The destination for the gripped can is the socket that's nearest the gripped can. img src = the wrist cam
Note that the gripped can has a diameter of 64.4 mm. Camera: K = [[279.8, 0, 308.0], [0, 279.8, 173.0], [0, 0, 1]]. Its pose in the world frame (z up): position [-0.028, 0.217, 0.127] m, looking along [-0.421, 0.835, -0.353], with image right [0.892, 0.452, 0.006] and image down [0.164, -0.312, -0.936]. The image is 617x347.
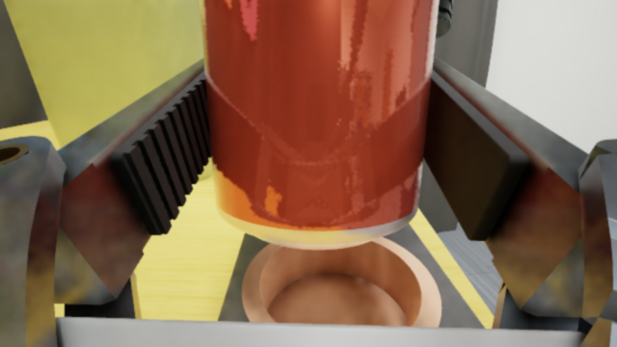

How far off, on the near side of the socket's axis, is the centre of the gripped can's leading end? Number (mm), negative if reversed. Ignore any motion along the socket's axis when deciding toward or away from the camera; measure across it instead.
11.9

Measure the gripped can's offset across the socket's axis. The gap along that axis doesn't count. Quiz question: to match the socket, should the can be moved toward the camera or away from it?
Away from it

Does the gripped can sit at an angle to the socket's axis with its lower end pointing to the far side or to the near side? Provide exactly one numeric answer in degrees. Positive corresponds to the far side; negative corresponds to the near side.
-7

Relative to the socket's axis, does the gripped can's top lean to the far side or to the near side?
far side

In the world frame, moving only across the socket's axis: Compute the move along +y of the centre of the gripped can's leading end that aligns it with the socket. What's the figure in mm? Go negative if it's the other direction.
14.6

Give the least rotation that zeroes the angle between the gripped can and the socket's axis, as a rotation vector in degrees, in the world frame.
[6, 3, 0]

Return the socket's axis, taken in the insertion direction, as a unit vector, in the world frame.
[0.00, 0.00, -1.00]

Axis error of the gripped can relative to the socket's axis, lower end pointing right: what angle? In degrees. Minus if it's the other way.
1

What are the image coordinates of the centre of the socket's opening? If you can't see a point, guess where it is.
(338, 277)

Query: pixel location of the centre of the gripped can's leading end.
(315, 216)

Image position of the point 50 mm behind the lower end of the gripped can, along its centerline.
(317, 60)

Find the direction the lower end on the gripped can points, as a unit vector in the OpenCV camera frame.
[-0.01, 0.97, 0.23]

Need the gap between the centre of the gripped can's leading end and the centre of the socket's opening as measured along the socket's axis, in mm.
35.4 mm

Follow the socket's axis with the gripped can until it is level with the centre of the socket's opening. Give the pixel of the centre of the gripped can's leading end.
(314, 296)
